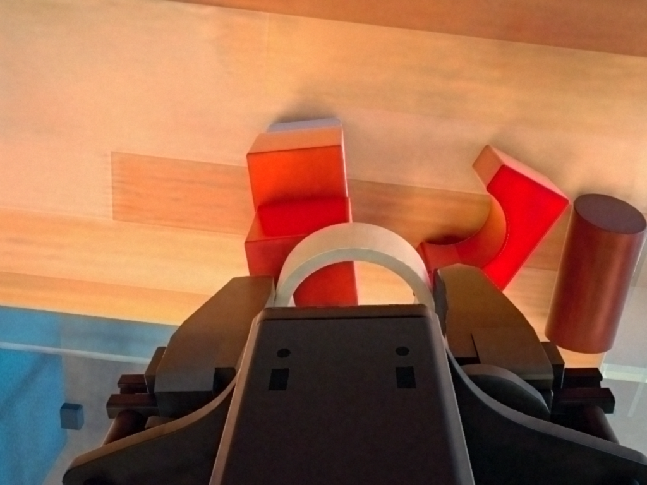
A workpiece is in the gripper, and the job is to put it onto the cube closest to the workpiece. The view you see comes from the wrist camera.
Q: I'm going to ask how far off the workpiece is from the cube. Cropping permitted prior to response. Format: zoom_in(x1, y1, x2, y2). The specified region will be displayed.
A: zoom_in(150, 100, 520, 470)
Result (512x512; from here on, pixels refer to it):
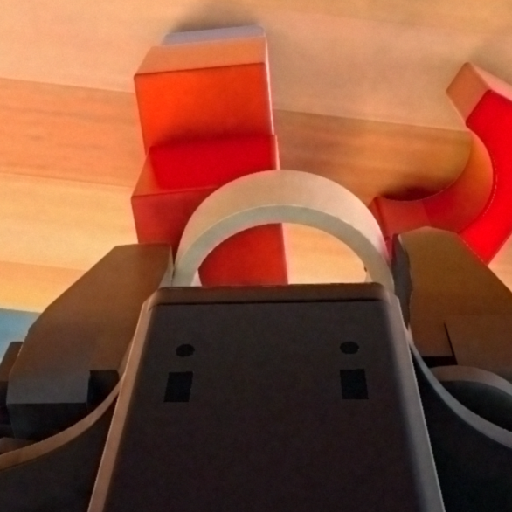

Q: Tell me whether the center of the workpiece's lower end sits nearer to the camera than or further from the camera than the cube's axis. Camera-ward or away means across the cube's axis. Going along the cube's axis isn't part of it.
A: Nearer

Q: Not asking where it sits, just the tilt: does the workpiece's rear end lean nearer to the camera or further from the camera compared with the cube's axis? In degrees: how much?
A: 2.1 degrees further

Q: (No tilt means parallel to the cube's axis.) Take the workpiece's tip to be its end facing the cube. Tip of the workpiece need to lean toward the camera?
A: No

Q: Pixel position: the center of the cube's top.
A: [212, 257]

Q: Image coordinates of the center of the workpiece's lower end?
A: [281, 264]

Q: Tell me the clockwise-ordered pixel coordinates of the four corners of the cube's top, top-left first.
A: [128, 196], [278, 183], [291, 314], [151, 325]

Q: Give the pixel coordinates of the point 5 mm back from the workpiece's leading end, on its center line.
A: [281, 277]

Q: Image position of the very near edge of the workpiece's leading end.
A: [289, 169]

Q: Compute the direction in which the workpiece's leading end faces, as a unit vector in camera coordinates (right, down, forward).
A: [0.04, -0.43, 0.90]

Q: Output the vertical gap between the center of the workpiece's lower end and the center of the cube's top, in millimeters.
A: 3.6

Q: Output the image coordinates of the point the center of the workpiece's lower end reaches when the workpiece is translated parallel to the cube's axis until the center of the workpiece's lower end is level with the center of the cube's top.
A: [281, 255]

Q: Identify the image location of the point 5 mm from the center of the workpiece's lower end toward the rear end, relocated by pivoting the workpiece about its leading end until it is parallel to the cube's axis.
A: [282, 276]
